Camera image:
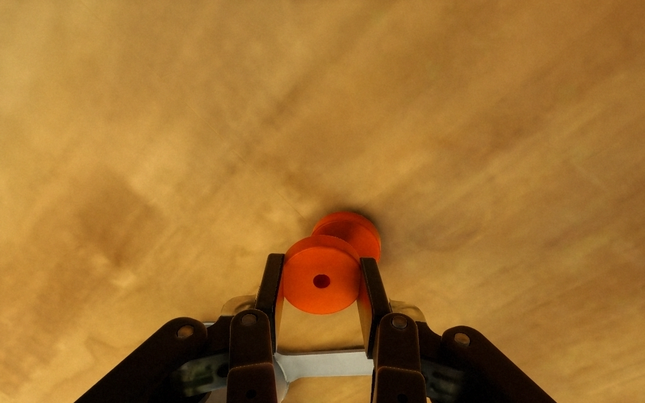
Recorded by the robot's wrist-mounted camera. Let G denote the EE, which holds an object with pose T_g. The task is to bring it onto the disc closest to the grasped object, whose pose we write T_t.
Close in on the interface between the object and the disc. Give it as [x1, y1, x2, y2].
[220, 130, 430, 340]
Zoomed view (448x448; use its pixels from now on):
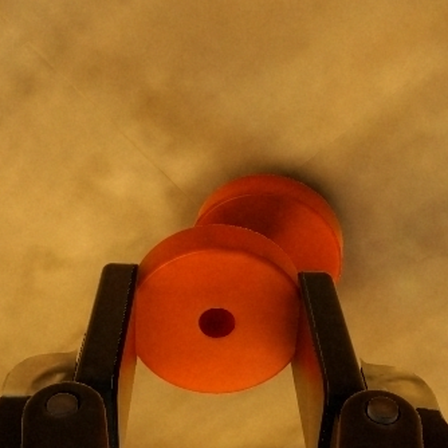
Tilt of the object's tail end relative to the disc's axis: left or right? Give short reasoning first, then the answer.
Leading end at (216,295)
10 mm back along its center line: (216,325)
If it were straight, that would be at (208,325)
The difference has a component of 8.4 px right
At about 4.99 px/mm, that's 8.4 / 4.99 = 1.7 mm
Its tail end leans asin(1.7 / 10) = 10° that way, so its leading end points left
So: right
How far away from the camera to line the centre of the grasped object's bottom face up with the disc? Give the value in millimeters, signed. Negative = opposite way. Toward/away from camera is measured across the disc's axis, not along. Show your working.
Leading end at (216,295), disc at (263,261)
Gap along the axis ≈ 18.6 mm
Pushed straight on, it lands at (229,249)
Its miss has a component of 3.2 px towards the camera
Scale that way ≈ 3.59 px/mm
Offset = 3.2 / 3.59 = 0.9 mm
So: +0.9
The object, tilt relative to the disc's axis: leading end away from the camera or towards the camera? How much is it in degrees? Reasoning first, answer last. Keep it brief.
Leading end at (216,295)
10 mm back along its center line: (216,325)
If it were straight, that would be at (208,325)
The difference has a component of 1.5 px towards the camera
At about 3.97 px/mm, that's 1.5 / 3.97 = 0.4 mm
Its tail end leans asin(0.4 / 10) = 2° that way, so its leading end points away from the camera
So: 2° away
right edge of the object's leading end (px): (299,308)
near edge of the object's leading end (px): (232,222)
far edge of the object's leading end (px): (201,362)
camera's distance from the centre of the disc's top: 17.9 cm
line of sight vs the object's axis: 35°
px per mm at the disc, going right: 4.3
